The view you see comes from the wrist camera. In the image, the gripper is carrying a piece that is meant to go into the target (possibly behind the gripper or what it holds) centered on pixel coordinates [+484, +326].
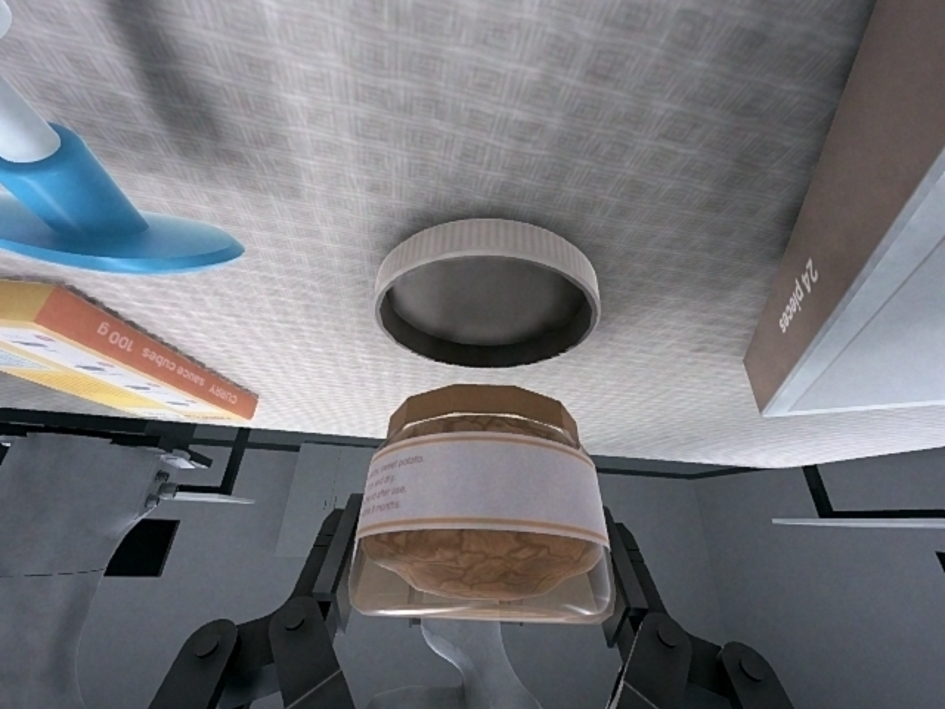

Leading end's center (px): (482, 430)
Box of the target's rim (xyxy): [379, 257, 591, 367]
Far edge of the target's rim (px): (483, 367)
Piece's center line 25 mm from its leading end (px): (481, 492)
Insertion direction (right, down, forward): [0.04, -0.90, 0.43]
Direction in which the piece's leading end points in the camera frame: [0.03, -0.81, 0.59]
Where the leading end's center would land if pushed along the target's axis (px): (483, 361)
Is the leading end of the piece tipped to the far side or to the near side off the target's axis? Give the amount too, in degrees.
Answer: Far side, 10°
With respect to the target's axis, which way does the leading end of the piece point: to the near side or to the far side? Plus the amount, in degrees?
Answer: Far side, 10°
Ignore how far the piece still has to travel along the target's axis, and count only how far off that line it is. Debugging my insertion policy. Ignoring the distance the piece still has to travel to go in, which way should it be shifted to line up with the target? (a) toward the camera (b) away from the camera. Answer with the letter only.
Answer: a
